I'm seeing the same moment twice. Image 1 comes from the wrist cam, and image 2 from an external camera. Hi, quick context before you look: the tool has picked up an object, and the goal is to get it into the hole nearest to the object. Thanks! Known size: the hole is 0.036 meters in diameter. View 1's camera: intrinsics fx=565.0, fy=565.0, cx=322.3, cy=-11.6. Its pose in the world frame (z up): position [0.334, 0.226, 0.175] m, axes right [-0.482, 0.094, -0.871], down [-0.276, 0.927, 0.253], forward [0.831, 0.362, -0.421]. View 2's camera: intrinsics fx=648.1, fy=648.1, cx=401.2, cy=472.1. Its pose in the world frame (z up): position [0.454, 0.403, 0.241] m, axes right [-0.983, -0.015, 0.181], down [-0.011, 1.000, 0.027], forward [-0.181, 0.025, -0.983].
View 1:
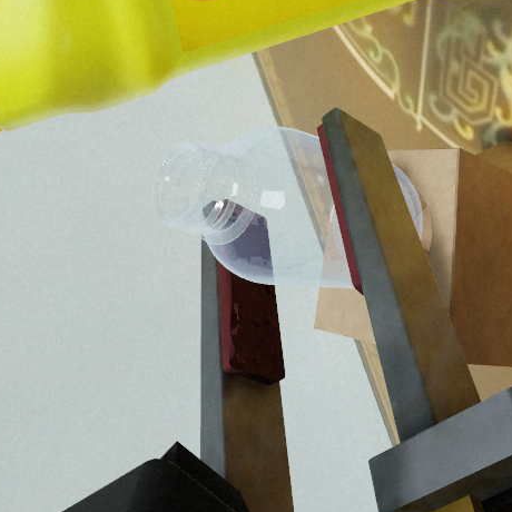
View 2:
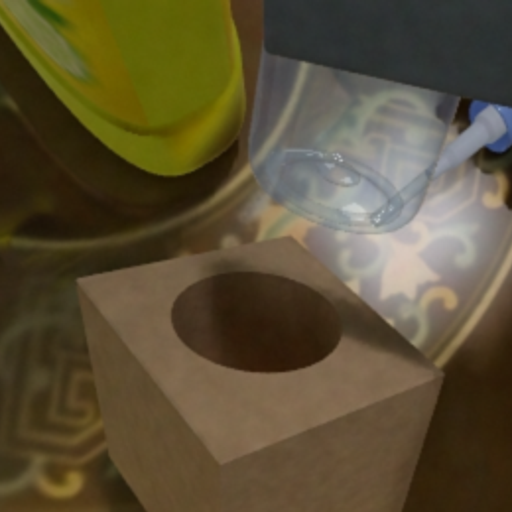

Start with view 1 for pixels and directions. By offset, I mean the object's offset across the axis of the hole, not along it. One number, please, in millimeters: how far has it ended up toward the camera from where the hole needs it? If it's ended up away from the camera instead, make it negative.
+15.6 mm

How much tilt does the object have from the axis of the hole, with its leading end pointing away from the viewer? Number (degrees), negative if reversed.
6

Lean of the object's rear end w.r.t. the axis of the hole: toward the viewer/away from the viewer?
Toward

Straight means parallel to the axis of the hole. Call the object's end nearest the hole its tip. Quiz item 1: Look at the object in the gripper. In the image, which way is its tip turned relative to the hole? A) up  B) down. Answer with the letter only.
A

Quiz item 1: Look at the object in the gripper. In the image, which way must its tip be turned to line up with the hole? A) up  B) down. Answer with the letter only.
B

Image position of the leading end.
(374, 221)

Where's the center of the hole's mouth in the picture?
(386, 232)

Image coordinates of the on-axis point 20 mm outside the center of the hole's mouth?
(347, 221)

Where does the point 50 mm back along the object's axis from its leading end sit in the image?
(255, 198)

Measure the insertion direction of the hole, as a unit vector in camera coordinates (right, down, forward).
[0.67, 0.43, 0.60]

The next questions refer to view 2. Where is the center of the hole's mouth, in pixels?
(259, 318)

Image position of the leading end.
(334, 191)

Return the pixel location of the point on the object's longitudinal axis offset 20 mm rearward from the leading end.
(360, 84)

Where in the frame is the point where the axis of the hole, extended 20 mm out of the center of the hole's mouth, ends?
(263, 232)

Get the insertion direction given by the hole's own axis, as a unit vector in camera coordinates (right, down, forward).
[-0.20, 0.66, 0.73]

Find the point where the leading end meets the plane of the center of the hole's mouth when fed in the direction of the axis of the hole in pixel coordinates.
(320, 302)

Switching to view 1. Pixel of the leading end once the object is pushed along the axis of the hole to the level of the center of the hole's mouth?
(425, 236)
